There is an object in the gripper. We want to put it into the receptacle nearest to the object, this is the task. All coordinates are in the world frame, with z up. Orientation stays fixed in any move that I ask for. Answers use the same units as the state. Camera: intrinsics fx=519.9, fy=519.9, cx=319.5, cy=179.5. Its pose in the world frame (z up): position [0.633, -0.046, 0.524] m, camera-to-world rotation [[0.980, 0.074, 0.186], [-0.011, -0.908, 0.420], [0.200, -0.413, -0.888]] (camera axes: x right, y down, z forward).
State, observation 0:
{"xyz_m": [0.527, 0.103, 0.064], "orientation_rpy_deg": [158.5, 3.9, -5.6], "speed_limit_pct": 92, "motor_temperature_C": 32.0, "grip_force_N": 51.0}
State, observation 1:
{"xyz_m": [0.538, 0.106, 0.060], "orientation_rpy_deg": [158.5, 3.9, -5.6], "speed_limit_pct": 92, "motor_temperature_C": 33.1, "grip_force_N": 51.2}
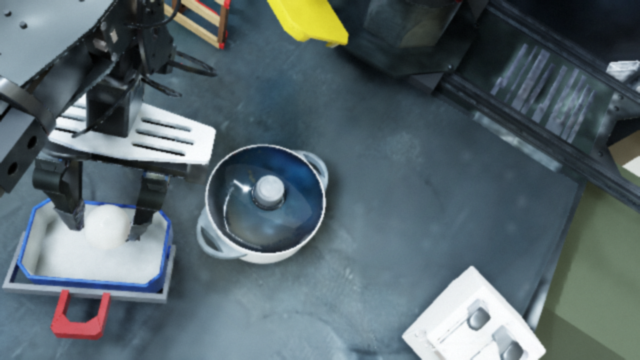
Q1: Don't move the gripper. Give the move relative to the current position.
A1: [0.000, 0.000, 0.000]
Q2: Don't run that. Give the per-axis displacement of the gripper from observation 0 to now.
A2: [0.011, 0.003, -0.004]
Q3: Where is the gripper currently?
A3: [0.538, 0.106, 0.060]
